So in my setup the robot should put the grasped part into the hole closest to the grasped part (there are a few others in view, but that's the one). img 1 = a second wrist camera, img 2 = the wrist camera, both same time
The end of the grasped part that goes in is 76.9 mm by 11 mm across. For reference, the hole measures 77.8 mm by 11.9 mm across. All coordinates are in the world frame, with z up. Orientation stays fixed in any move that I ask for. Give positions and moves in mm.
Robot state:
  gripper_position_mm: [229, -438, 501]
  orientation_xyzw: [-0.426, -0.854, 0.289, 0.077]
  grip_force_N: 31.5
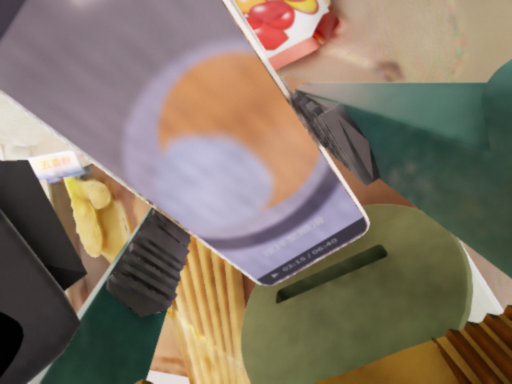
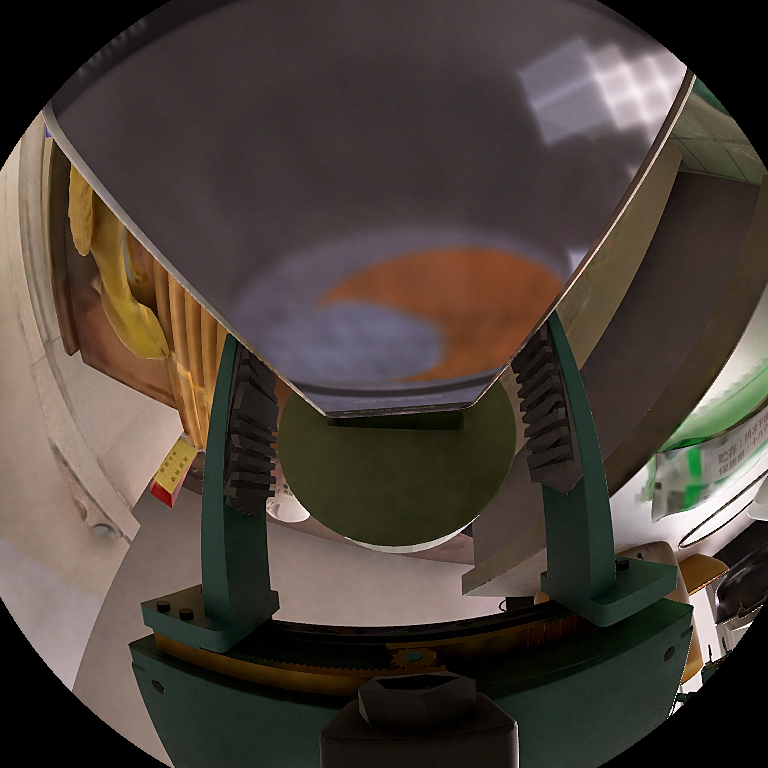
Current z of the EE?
501 mm
